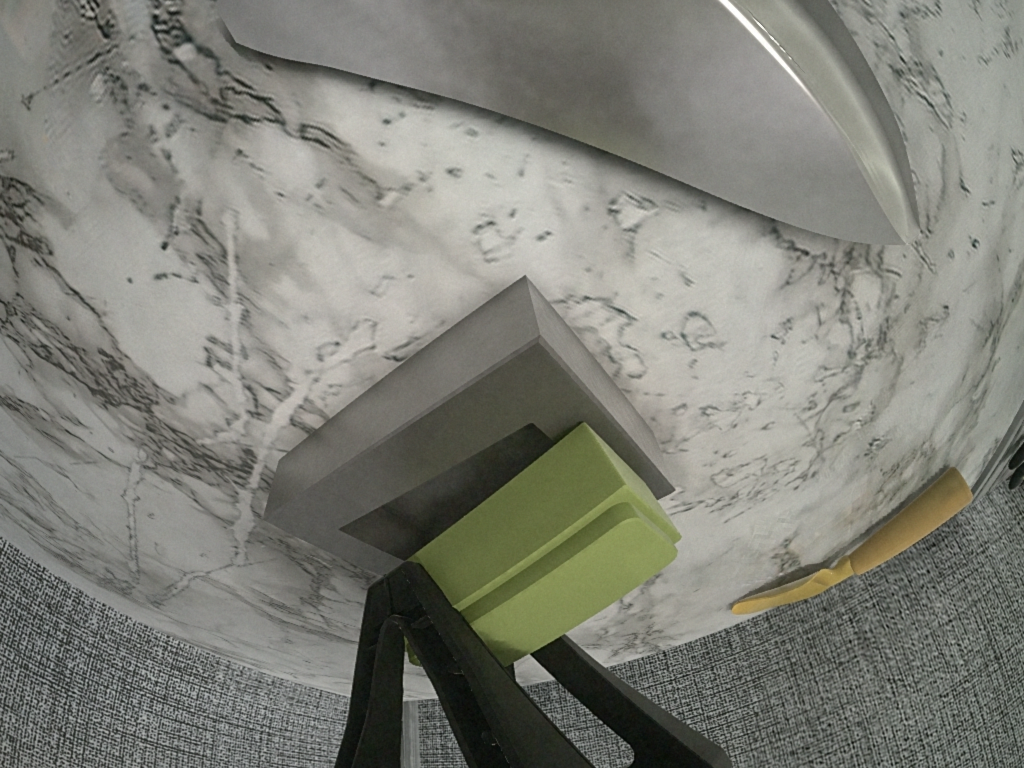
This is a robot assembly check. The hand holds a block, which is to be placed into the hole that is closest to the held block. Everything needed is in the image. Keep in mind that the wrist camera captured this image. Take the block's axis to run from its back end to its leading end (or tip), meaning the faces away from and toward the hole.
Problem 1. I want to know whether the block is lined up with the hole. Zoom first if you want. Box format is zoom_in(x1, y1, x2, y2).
zoom_in(270, 158, 880, 768)
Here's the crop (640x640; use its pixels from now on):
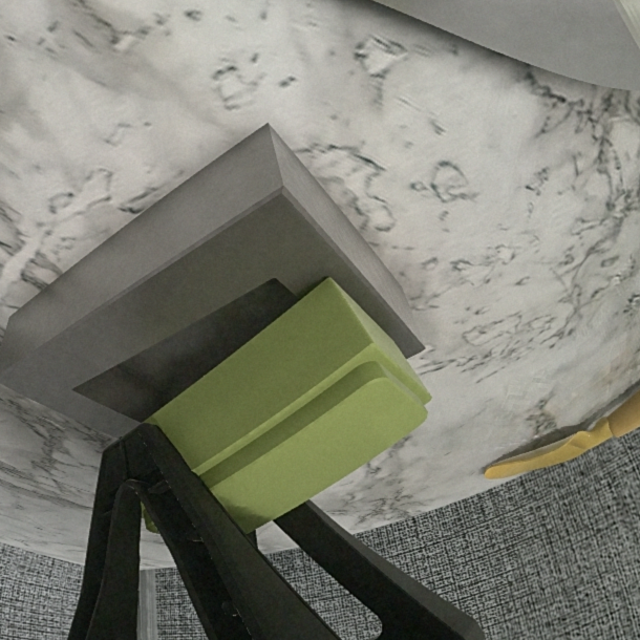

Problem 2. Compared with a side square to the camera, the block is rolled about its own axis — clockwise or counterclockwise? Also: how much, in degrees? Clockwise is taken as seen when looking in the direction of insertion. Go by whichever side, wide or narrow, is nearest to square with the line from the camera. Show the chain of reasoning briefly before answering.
Across its leading end, its midline runs from (161, 461) to (365, 312)
Square to the camera, that would run from (127, 438) to (379, 346)
So it's rolled about 26° counterclockwise
Final answer: Counterclockwise, 26 degrees

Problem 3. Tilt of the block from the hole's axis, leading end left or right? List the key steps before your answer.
Leading end at (255, 396)
20 mm back along its center line: (283, 469)
If it were straight, that would be at (264, 477)
The difference has a component of 18.8 px right
At about 4.87 px/mm, that's 18.8 / 4.87 = 3.9 mm
Its back end leans asin(3.9 / 20) = 11° that way, so its leading end points left
Final answer: Left

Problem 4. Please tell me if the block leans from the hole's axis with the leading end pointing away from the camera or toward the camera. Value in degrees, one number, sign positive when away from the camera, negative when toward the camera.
8

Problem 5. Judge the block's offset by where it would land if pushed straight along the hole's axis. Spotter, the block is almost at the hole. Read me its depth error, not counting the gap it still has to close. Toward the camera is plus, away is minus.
+1.2 mm

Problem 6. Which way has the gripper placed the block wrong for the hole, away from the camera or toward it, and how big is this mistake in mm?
Toward the camera, 1.2 mm.

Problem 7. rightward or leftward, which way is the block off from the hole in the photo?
rightward

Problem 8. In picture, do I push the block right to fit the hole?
No

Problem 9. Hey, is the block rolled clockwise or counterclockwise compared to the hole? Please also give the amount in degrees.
0 degrees

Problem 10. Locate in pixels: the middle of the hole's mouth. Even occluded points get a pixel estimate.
(204, 372)

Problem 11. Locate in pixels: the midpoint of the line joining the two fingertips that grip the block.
(186, 453)

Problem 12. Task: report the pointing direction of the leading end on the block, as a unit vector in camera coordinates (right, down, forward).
[-0.28, -0.53, 0.80]

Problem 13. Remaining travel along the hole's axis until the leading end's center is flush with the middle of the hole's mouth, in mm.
8.1 mm

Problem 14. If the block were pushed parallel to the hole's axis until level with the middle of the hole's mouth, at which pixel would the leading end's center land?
(251, 367)

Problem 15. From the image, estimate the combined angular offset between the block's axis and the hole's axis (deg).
14 degrees
